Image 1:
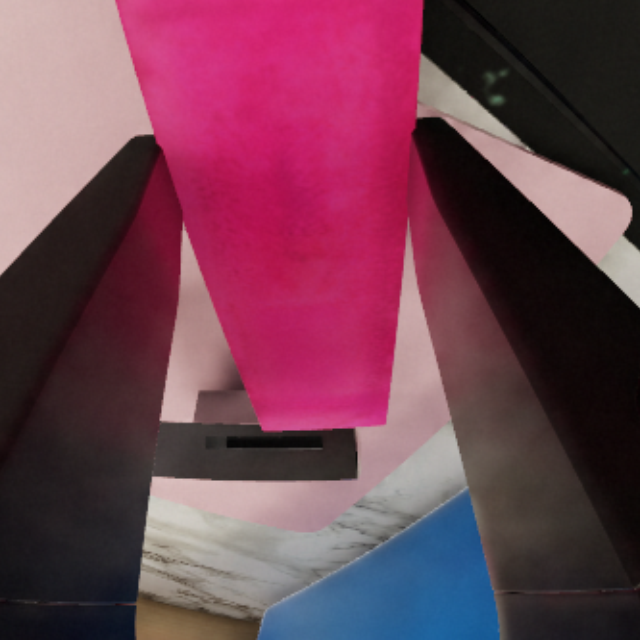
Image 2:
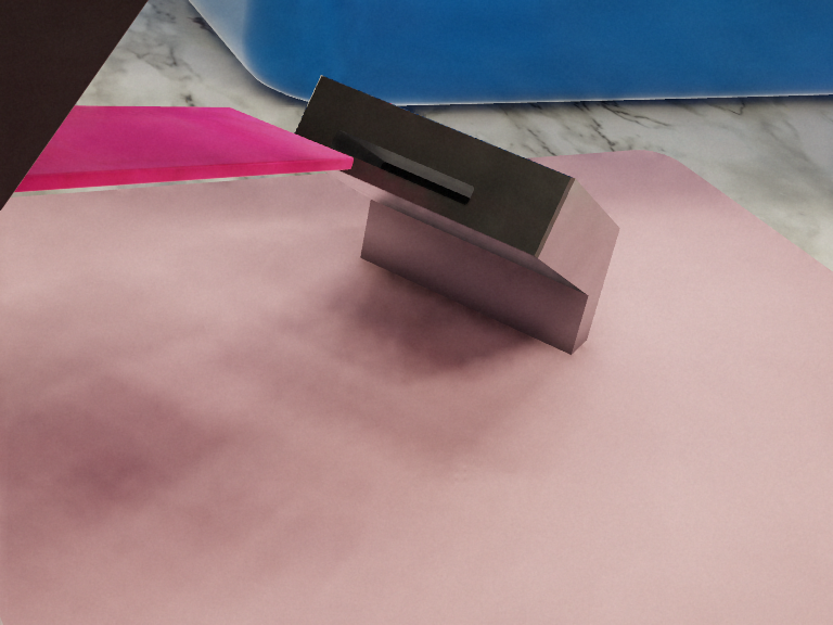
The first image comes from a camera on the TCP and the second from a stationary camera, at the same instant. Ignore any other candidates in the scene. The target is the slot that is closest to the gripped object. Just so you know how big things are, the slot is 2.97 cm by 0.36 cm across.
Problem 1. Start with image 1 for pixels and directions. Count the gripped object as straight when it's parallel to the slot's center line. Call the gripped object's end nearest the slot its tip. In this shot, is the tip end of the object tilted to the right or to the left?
It's tilted to the left.
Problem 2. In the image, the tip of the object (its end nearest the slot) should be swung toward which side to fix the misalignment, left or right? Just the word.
right
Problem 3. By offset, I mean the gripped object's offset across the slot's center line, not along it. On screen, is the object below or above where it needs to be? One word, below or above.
above
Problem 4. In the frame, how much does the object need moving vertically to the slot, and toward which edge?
4.7 mm, toward the bottom edge
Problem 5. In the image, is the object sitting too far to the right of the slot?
Yes
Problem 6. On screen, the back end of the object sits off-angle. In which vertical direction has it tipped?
Up
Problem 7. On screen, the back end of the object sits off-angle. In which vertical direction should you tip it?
Down
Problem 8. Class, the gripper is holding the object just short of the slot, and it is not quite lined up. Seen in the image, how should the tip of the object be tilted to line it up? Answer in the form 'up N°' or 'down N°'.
up 18°
